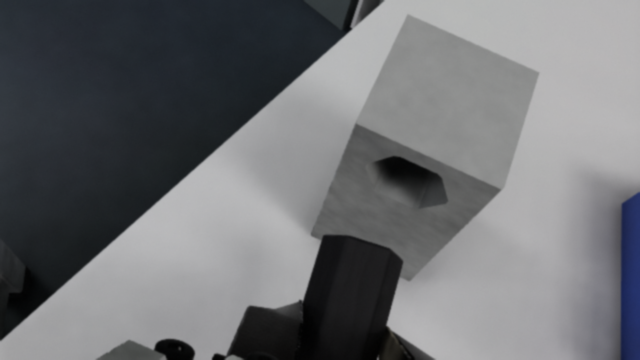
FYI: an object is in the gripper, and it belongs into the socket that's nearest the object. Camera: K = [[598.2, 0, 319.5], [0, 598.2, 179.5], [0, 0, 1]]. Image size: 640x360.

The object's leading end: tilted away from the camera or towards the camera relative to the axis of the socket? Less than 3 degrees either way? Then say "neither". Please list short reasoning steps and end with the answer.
If it were straight, the object would be seen about 66° from end-on
It's seen about 81° from end-on
Its back end leans 81 - 66 = 15° away from the camera, so its leading end points towards the camera
So: Towards
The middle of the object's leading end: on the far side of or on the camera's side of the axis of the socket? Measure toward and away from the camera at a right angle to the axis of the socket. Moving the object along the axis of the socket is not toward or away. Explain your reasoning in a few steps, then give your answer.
Leading end at [363, 246], socket at [406, 183]
Gap along the axis ≈ 18.6 mm
Pushed straight in, it lands at [387, 189]
Its miss has a component of 12.2 px away from the camera
Scale that way ≈ 1.84 px/mm
Offset = 12.2 / 1.84 = 6.6 mm
So: Far side
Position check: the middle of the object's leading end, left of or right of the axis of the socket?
Left
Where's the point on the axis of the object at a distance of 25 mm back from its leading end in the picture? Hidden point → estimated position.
[336, 339]
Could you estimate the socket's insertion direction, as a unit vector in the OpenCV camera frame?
[0.39, -0.80, 0.46]
